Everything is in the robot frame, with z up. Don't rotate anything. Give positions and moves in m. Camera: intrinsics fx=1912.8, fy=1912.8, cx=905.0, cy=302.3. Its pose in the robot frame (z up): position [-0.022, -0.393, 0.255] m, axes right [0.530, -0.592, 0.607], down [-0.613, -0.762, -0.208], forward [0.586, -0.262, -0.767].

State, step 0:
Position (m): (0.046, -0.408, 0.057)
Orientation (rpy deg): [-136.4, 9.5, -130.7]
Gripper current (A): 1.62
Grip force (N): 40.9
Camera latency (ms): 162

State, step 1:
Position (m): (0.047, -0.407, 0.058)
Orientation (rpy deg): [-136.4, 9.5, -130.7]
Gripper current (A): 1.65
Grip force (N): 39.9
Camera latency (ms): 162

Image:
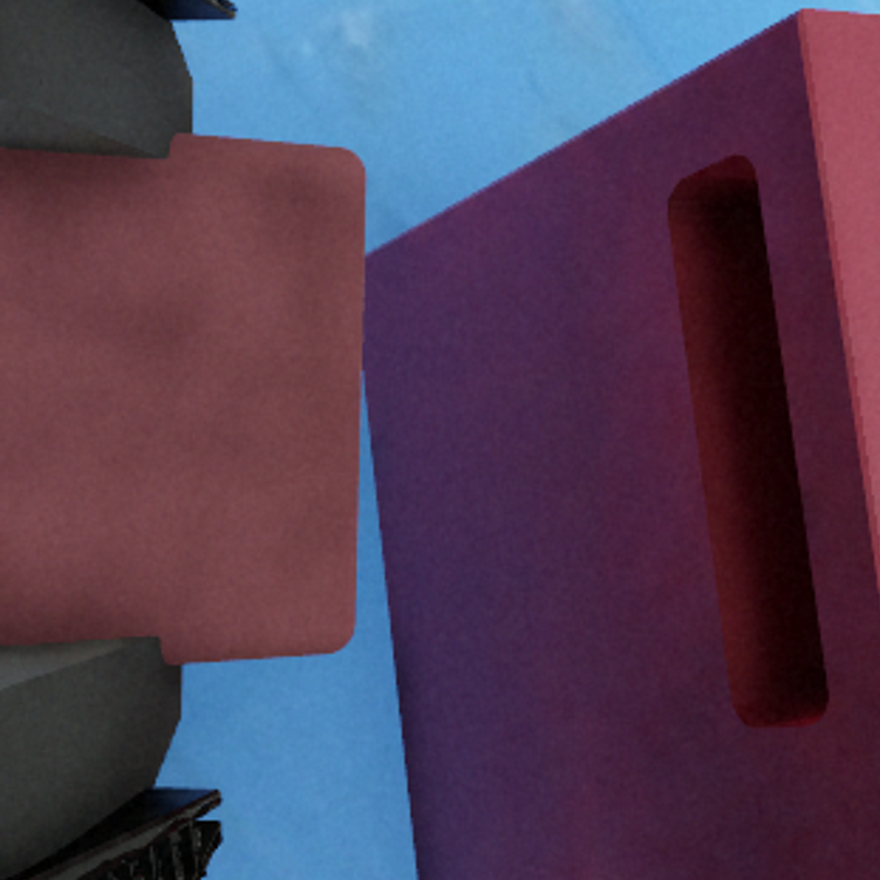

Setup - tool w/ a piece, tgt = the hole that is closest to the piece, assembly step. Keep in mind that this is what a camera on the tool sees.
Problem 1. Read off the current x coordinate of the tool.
0.047
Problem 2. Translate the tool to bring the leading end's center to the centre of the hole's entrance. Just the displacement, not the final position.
(0.016, -0.026, 0.030)
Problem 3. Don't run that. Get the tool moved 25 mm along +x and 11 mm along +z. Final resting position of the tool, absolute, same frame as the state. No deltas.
(0.072, -0.407, 0.069)
